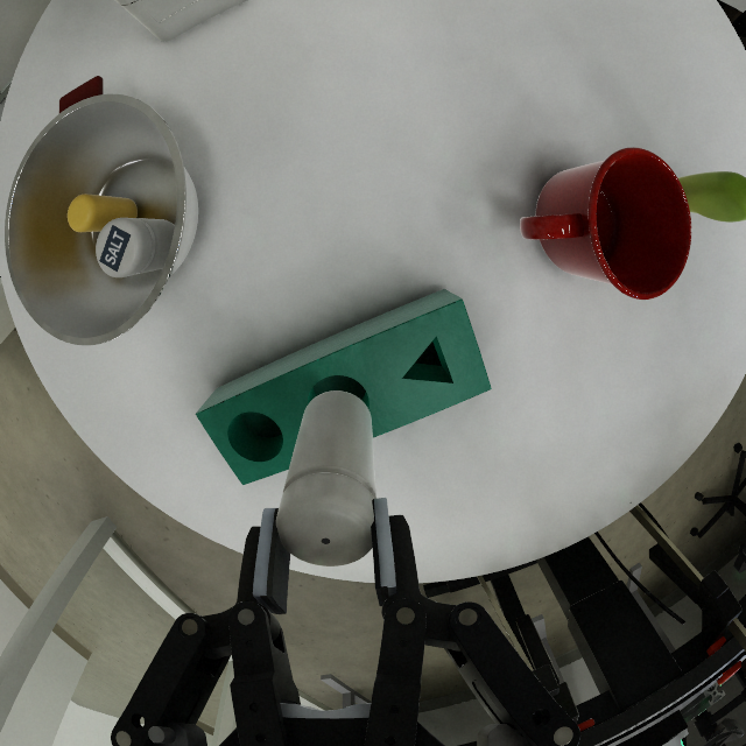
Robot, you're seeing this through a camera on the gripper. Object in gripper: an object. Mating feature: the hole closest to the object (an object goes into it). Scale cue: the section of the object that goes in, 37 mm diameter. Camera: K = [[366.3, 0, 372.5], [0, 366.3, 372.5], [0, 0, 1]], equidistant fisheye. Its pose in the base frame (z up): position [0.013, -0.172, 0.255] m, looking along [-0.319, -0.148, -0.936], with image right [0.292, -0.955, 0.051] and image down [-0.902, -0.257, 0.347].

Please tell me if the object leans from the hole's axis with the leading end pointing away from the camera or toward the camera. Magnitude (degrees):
toward, 2°
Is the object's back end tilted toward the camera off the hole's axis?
no
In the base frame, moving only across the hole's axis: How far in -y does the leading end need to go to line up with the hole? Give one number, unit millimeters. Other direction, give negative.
+1
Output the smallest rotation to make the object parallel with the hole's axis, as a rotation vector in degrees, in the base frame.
[0, 2, 0]
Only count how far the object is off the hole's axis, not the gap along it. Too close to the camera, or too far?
Too close.
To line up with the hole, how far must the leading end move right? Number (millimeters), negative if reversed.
0
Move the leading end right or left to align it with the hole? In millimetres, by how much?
0 mm
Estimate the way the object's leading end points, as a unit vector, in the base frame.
[0.04, 0.00, -1.00]
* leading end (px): (337, 419)
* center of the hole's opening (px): (338, 404)
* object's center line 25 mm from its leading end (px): (334, 445)
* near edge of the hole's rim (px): (340, 375)
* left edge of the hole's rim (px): (307, 401)
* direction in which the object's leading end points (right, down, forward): [-0.03, -0.38, 0.92]
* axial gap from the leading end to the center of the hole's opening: 33 mm
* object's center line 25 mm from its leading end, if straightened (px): (335, 443)
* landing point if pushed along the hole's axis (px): (339, 395)
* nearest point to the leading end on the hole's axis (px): (336, 429)
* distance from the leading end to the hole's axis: 6 mm
